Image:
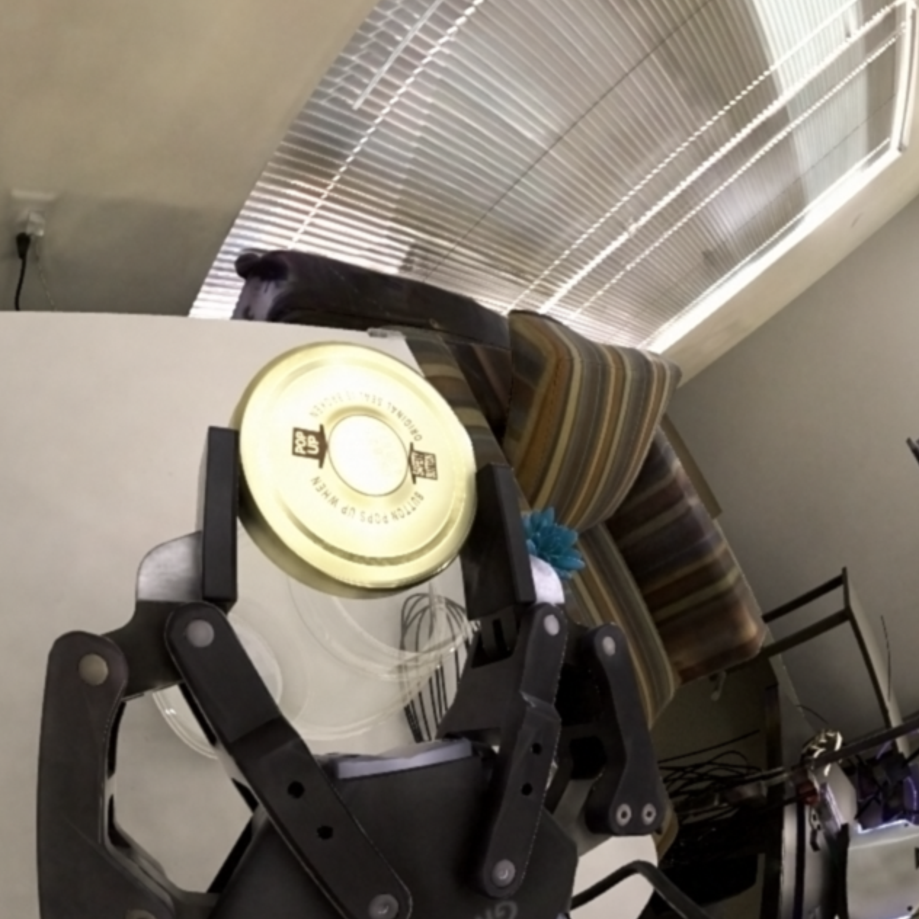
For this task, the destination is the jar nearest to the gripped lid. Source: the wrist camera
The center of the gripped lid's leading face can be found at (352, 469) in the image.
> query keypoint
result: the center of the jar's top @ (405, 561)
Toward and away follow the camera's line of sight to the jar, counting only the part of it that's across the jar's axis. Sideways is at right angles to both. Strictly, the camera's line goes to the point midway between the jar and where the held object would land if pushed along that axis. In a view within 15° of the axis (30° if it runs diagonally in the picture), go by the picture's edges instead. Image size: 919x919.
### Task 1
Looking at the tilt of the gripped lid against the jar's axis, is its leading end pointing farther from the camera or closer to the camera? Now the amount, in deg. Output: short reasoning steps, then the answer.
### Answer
Leading end at (352, 469)
10 mm back along its center line: (370, 453)
If it were straight, that would be at (374, 448)
The difference has a component of 5.7 px closer to the camera
At about 2.77 px/mm, that's 5.7 / 2.77 = 2.1 mm
Its rear end leans asin(2.1 / 10) = 12° that way, so its leading end points farther from the camera
=> farther, 12°
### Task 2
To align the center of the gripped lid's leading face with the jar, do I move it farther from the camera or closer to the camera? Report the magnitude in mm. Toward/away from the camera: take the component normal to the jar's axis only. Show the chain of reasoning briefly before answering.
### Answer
Leading end at (352, 469), jar at (405, 561)
Gap along the axis ≈ 13.5 mm
Pushed straight on, it lands at (327, 494)
Its miss has a component of 18.2 px closer to the camera
Scale that way ≈ 2.66 px/mm
Offset = 18.2 / 2.66 = 6.8 mm
=> farther, 6.8 mm
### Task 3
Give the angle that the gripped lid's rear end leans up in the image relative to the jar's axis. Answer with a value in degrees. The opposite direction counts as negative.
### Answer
-3
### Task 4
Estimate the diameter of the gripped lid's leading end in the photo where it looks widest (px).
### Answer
259 px
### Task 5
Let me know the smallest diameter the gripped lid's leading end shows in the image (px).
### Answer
217 px
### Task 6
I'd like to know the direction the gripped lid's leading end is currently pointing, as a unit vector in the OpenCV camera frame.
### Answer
[-0.50, 0.39, 0.77]
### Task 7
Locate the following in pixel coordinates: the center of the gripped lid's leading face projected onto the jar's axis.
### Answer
(435, 541)
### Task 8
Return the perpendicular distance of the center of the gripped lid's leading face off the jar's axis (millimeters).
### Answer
28.8 mm
